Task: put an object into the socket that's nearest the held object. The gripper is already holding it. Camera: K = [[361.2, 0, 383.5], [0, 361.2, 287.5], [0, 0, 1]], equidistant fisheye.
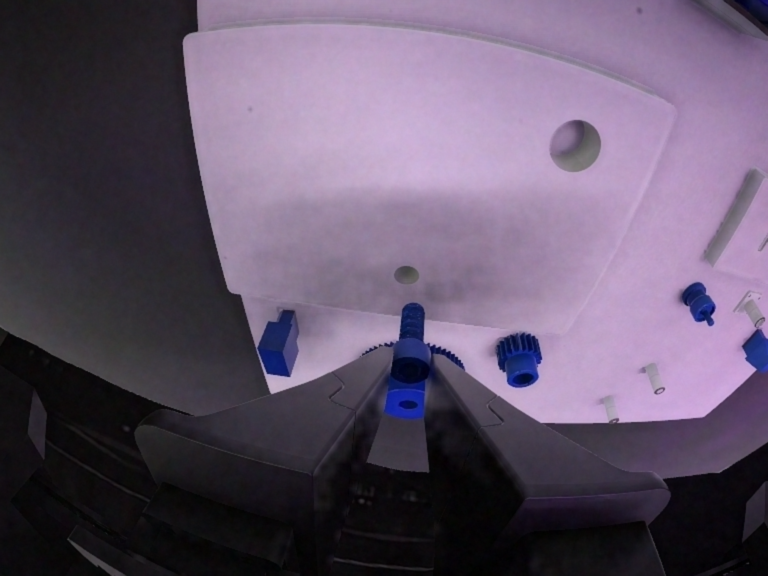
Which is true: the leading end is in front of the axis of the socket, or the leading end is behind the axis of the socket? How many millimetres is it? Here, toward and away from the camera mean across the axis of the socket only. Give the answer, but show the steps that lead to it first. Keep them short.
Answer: Leading end at x=413, y=311, socket at x=406, y=275
Gap along the axis ≈ 9.5 mm
Pushed straight in, it lands at x=414, y=293
Its miss has a component of 16.8 px away from the viewer
Scale that way ≈ 1.98 px/mm
Offset = 16.8 / 1.98 = 8.5 mm
=> 8.5 mm behind

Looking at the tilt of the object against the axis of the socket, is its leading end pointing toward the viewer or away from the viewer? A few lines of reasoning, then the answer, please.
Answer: If it were straight, the object would be seen about 47° from end-on
It's seen about 39° from end-on
Its rear end leans 47 - 39 = 8° toward the viewer, so its leading end points away from the viewer
=> Away

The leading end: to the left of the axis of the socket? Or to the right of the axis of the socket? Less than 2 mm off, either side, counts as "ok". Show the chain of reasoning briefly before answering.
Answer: Leading end at x=413, y=311, socket at x=406, y=275
Gap along the axis ≈ 9.5 mm
Pushed straight in, it lands at x=414, y=293
Its miss has a component of 8.8 px to the right
Scale that way ≈ 2.69 px/mm
Offset = 8.8 / 2.69 = 3.3 mm
=> Right

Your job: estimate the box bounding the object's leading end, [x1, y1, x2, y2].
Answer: [402, 302, 424, 320]

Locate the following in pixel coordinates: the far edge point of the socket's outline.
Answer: x=406, y=285

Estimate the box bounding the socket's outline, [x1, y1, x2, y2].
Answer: [394, 266, 418, 284]

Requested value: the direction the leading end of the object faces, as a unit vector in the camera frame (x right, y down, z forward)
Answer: [0.09, -0.58, 0.81]

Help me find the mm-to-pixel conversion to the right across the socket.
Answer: 2.7
